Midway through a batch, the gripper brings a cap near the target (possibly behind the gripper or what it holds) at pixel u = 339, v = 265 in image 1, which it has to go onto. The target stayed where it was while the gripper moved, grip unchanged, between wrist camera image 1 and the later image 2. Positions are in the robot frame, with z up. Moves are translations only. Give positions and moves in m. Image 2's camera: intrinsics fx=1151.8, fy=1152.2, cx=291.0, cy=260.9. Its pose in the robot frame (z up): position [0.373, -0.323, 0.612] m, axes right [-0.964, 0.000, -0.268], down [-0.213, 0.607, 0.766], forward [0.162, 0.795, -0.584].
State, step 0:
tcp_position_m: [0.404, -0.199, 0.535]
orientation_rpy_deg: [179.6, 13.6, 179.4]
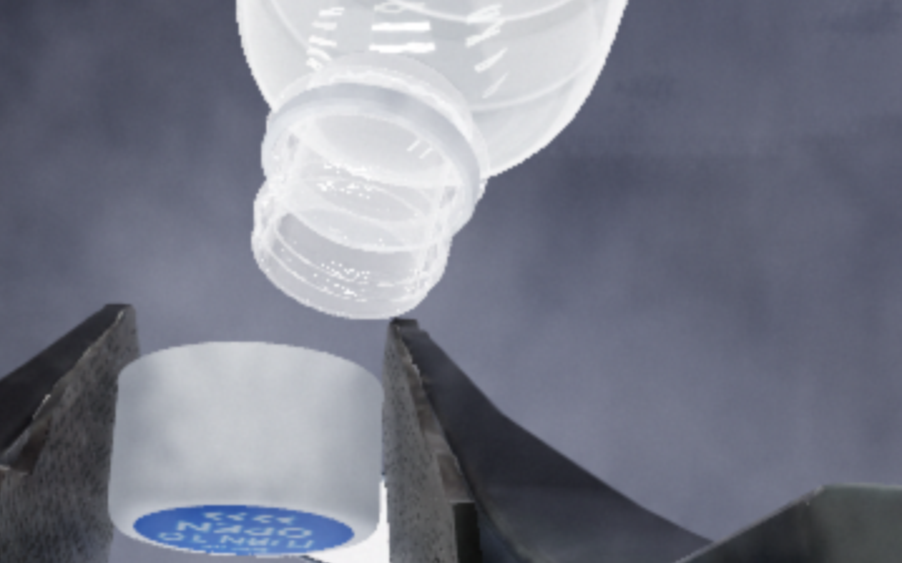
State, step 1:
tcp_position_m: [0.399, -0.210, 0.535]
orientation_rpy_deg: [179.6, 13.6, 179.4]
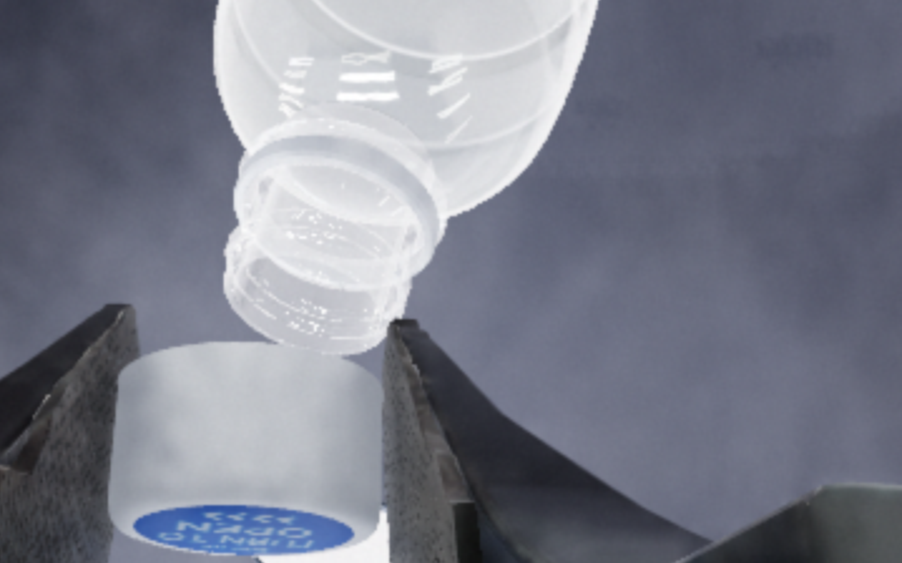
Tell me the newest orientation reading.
[179.6, 13.6, 179.4]
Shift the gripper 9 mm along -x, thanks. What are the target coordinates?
[0.390, -0.210, 0.535]
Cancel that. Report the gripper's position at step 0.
[0.404, -0.199, 0.535]
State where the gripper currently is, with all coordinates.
[0.399, -0.210, 0.535]
